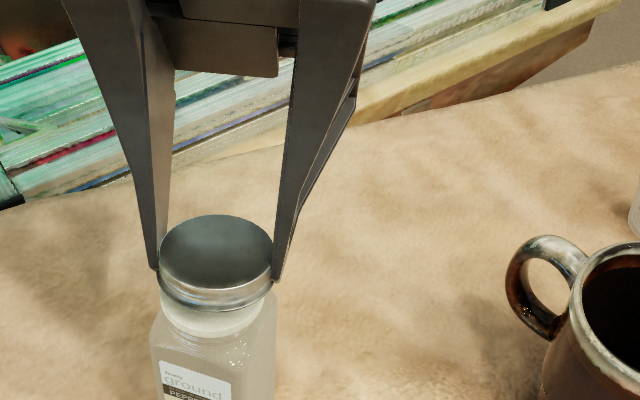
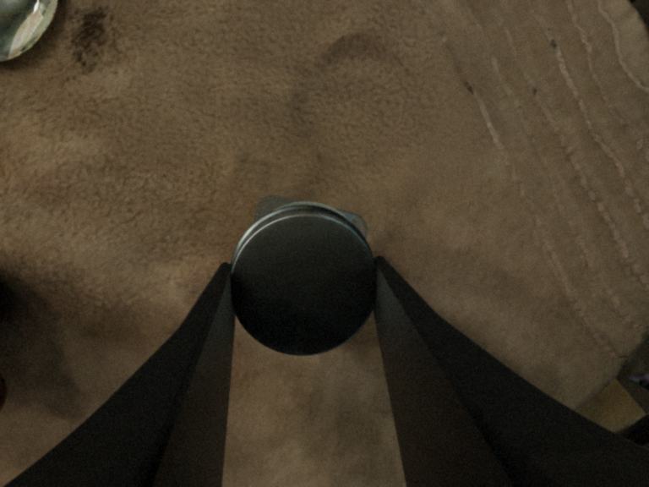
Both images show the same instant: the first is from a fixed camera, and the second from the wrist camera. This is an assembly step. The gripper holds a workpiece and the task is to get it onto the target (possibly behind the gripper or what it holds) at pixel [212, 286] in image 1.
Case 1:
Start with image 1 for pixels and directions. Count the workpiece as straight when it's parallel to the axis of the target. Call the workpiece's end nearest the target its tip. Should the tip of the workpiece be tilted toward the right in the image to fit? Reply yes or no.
yes
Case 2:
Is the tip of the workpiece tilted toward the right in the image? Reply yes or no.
no
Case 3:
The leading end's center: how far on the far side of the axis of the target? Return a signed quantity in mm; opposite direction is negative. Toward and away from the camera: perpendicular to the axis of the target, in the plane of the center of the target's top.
4
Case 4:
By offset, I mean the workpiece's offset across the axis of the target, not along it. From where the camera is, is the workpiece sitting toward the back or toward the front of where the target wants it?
back
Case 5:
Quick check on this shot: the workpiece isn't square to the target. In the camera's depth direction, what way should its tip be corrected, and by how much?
Away from the camera, 11°
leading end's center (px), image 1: (216, 271)
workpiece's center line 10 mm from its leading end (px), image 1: (216, 250)
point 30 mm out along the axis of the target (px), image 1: (209, 236)
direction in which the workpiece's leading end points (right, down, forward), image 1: [-0.08, 0.79, 0.61]
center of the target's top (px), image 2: (306, 262)
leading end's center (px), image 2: (303, 276)
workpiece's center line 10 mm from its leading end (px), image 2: (304, 287)
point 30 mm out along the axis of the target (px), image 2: (311, 269)
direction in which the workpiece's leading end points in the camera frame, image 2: [-0.08, -0.21, 0.97]
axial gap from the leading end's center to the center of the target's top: 5 mm
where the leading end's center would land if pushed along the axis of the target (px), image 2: (302, 275)
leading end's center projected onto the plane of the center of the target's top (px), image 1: (217, 278)
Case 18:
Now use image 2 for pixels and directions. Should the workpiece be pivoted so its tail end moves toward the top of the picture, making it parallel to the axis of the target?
yes
